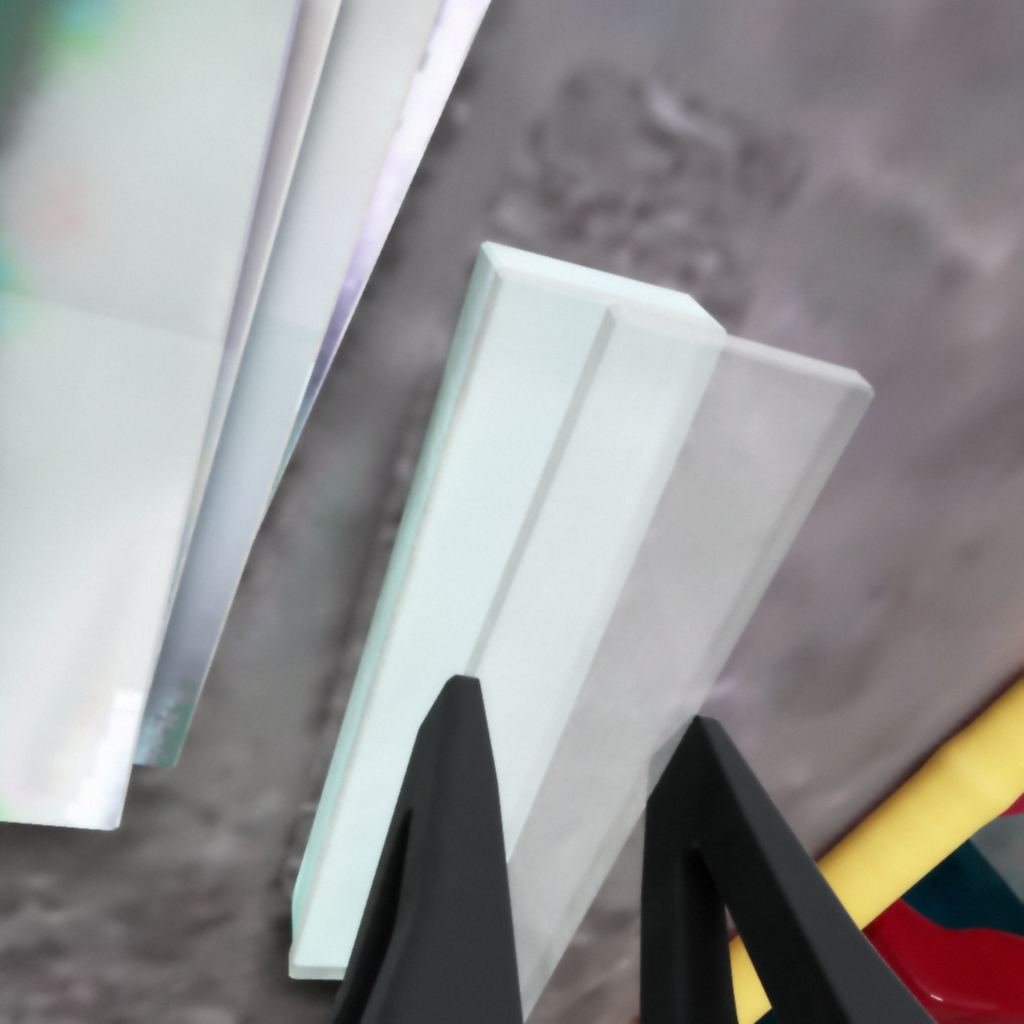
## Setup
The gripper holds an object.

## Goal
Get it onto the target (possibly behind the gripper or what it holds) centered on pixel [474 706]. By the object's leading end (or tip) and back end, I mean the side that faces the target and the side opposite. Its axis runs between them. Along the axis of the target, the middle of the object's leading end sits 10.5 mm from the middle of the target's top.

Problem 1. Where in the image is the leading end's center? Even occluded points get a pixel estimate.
(548, 742)

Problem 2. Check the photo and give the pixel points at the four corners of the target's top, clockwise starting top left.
(502, 273), (732, 331), (456, 984), (285, 980)

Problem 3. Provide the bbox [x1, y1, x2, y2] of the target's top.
[285, 273, 732, 984]

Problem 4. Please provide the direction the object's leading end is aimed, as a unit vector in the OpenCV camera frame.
[-0.13, -0.54, 0.83]

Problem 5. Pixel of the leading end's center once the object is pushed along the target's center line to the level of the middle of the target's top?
(531, 690)

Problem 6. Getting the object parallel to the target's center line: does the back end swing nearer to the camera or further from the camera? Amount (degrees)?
1 deg nearer

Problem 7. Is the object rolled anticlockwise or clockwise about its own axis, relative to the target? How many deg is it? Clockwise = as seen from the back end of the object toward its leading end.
1 deg clockwise

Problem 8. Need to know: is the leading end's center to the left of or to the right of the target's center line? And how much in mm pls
8.3 mm right

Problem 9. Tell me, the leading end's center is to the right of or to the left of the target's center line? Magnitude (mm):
8.3 mm right

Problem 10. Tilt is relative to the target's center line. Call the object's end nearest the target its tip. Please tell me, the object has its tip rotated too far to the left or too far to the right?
Too far to the right.

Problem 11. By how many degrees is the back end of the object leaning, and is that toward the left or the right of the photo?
4°, toward the left.

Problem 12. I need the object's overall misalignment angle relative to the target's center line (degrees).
4
